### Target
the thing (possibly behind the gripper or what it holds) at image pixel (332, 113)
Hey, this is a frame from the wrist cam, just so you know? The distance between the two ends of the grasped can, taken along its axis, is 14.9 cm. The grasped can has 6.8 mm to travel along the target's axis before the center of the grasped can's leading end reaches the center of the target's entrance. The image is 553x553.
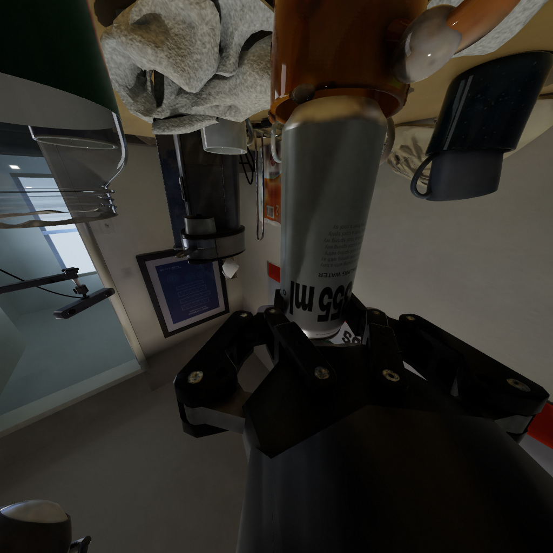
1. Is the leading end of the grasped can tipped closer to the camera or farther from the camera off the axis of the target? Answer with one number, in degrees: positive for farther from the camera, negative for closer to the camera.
-1
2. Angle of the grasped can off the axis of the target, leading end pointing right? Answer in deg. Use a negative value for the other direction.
-1
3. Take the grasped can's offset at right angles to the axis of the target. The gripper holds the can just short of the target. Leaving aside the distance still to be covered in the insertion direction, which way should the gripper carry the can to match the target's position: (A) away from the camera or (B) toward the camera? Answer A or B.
A
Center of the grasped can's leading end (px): [333, 110]
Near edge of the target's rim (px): [335, 87]
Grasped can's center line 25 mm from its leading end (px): [328, 163]
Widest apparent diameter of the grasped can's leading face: 89 px
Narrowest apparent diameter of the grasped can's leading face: 29 px
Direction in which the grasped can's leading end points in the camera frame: [0.00, -0.89, -0.45]
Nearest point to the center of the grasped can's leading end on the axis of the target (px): [331, 126]
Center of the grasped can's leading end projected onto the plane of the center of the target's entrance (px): [335, 94]
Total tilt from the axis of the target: 1 degree
